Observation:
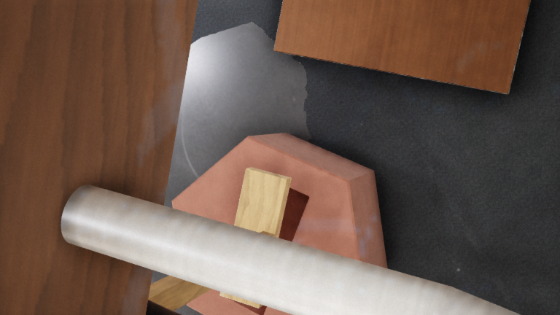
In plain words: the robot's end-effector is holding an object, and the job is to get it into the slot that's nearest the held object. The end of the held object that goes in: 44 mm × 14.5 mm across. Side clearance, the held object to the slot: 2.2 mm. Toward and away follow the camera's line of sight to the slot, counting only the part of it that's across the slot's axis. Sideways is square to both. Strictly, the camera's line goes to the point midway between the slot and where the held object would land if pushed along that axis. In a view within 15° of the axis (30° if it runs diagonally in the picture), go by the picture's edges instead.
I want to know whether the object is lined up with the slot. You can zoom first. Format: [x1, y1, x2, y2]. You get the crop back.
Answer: [80, 5, 390, 315]
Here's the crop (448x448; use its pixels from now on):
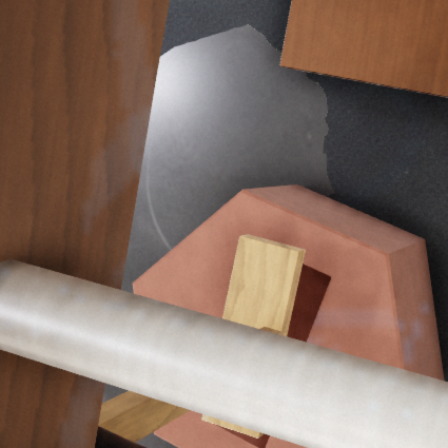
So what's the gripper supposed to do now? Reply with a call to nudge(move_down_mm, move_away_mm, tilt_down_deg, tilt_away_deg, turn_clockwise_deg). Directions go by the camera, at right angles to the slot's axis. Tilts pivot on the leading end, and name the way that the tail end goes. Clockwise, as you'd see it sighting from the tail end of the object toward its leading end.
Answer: nudge(4.1, 8.3, 0, 2, 9)
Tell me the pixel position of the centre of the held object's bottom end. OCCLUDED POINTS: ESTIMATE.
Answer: (256, 333)
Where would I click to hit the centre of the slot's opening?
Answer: (264, 349)
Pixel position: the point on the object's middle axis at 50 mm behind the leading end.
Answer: (160, 380)
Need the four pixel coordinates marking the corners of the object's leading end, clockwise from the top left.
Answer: (247, 233), (306, 249), (266, 433), (209, 414)
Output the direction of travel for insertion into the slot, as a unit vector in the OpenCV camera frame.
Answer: [0.34, -0.06, 0.94]
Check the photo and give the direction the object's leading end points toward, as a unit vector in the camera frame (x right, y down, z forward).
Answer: [0.32, -0.06, 0.95]
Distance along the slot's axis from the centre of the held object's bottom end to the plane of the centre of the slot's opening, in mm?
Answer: 18.4 mm
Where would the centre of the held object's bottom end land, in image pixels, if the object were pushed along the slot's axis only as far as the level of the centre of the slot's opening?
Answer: (284, 320)
